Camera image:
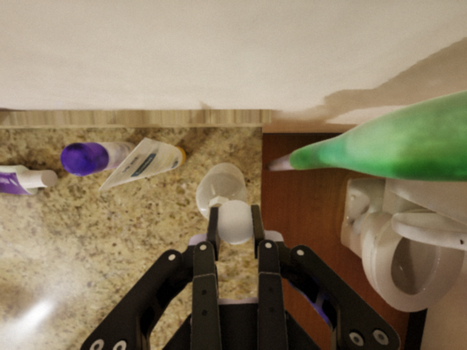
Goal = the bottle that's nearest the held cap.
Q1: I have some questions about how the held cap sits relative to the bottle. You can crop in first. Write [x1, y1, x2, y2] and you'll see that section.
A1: [180, 150, 300, 270]
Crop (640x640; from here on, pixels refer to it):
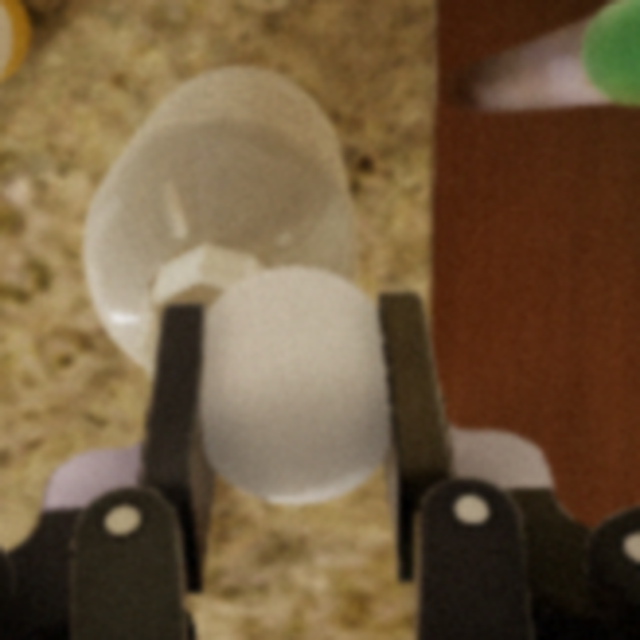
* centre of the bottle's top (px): (206, 342)
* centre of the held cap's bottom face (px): (293, 342)
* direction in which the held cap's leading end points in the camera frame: [-0.01, -0.45, 0.89]
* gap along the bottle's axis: 6.4 mm
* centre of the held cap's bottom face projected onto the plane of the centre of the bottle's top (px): (293, 328)
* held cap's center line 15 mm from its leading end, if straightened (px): (294, 380)
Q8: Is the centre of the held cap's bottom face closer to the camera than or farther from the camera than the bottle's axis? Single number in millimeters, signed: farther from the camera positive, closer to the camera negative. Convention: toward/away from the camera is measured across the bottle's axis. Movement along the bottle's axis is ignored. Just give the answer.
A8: -3.6
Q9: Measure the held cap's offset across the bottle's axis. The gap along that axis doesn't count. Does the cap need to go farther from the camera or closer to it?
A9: Farther from the camera, by 3.6 mm.
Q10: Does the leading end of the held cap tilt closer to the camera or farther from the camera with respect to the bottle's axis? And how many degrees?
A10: 17° closer
